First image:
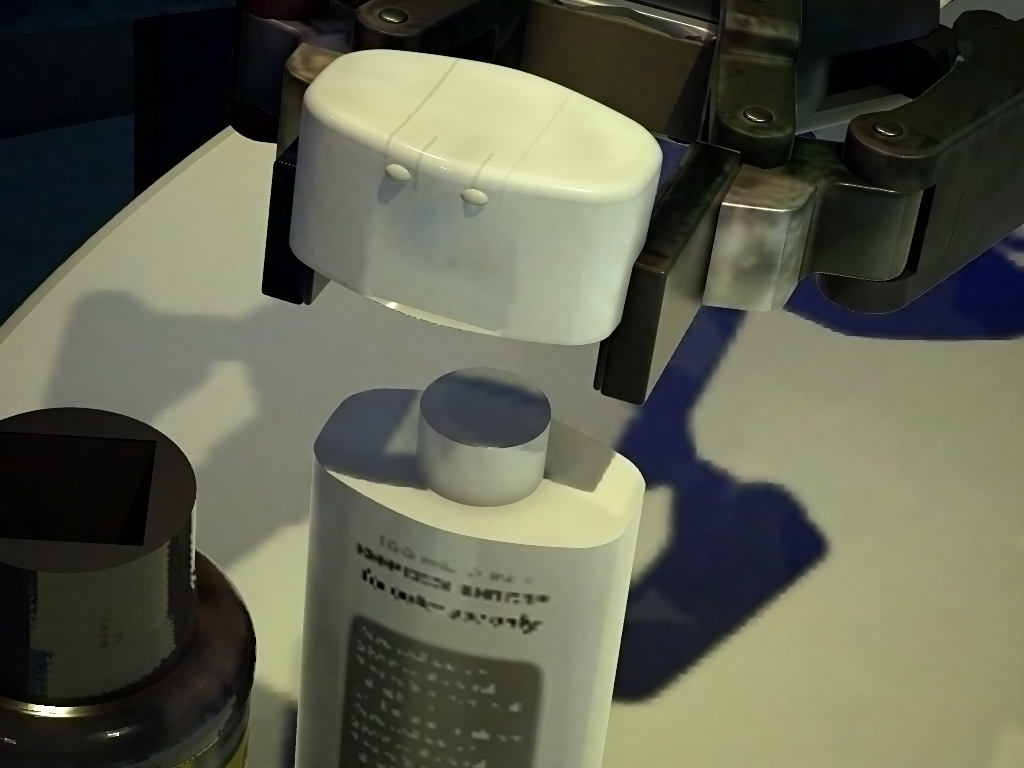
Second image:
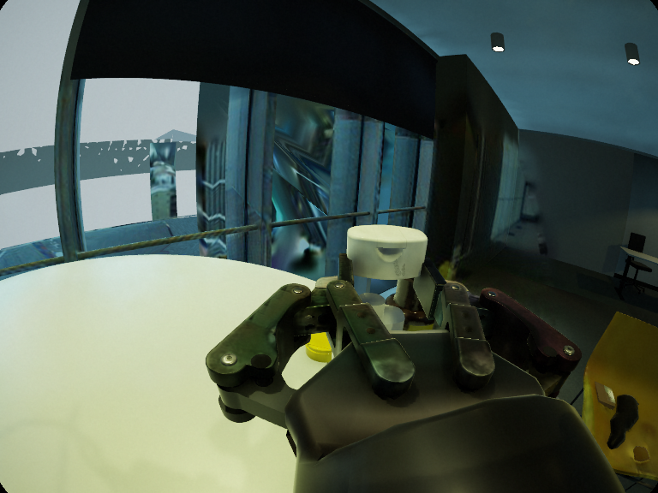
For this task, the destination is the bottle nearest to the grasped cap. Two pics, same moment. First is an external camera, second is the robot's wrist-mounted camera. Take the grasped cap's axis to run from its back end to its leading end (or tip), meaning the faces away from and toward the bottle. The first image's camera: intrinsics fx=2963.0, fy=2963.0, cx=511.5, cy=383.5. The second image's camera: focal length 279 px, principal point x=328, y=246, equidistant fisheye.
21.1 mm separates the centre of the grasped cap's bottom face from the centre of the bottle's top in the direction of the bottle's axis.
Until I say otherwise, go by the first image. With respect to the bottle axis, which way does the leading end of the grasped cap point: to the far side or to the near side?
Near side

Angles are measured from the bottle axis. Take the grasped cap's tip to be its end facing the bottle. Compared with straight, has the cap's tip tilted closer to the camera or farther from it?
Closer to the camera.

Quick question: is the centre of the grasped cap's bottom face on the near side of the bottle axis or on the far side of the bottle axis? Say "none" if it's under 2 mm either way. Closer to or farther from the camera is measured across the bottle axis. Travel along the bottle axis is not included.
Far side

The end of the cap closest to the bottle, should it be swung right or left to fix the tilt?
It should be swung right.

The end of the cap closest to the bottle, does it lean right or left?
It leans left.

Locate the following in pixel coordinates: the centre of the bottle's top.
x=485, y=406

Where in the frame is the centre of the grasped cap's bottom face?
x=461, y=267

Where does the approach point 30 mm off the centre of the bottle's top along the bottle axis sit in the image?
x=504, y=228

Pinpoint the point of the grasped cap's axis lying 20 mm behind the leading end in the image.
x=481, y=137

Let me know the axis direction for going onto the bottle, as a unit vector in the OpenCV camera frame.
[-0.09, 0.78, 0.62]

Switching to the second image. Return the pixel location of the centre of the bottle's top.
x=371, y=298

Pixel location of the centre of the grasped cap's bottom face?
x=384, y=268

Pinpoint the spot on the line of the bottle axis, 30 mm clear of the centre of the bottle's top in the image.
x=376, y=253

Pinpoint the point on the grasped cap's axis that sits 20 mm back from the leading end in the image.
x=387, y=237

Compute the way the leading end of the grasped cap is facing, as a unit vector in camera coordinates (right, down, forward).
[-0.02, 0.93, 0.36]

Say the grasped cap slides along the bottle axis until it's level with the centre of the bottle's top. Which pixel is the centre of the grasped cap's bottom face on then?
x=380, y=299

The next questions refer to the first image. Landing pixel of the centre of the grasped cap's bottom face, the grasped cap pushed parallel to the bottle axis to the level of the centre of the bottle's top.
x=449, y=391
